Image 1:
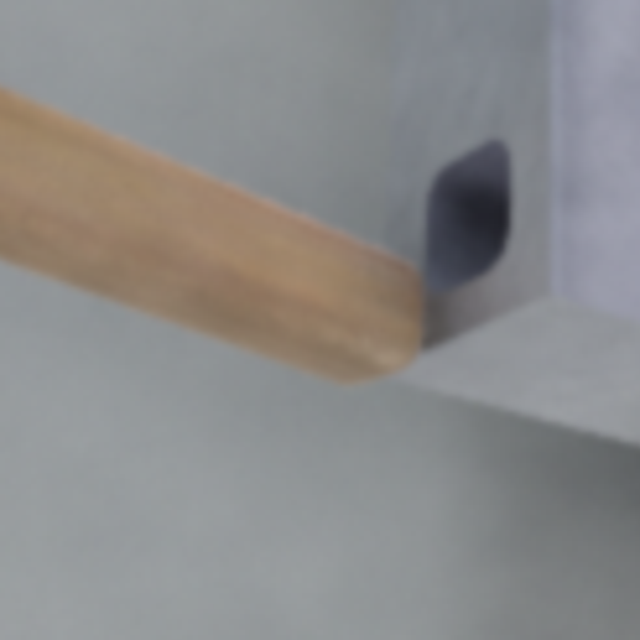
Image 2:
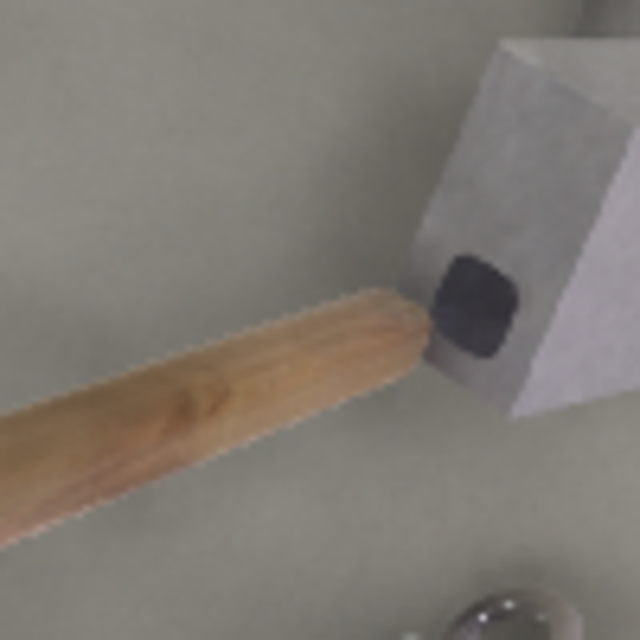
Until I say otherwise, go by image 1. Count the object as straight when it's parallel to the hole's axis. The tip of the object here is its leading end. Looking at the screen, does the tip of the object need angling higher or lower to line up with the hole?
Higher
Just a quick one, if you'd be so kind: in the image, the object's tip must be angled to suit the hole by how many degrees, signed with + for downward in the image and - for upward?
-5°
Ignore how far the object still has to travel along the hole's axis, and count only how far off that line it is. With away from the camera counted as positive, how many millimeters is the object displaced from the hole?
2.8 mm
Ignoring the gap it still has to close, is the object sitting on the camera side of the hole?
No
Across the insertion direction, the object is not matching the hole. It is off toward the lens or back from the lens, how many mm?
Back from the lens, 2.8 mm.
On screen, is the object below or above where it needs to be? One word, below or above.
below
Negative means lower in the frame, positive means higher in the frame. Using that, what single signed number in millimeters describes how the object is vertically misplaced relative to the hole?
-7.8 mm
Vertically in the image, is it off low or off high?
Low
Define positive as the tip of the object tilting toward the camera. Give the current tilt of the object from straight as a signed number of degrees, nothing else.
-8
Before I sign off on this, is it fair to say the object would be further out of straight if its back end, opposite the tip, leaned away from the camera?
No
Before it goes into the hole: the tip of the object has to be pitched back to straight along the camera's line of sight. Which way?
Toward the lens
